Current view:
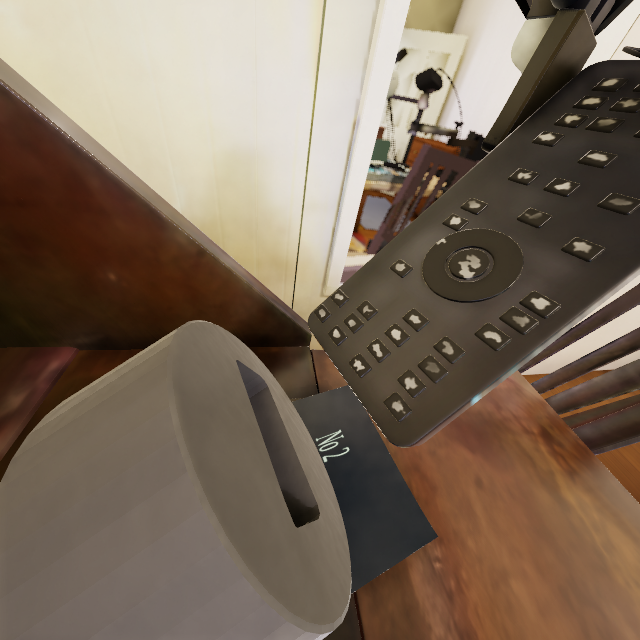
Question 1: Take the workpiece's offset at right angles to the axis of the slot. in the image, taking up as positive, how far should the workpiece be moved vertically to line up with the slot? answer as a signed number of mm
+0.6 mm
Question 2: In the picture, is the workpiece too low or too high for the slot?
It's too low in the picture.
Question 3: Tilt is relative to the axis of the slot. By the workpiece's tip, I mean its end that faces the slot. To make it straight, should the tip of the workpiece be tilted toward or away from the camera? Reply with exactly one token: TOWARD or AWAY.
TOWARD
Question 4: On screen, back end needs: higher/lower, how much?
Lower, 5.4°
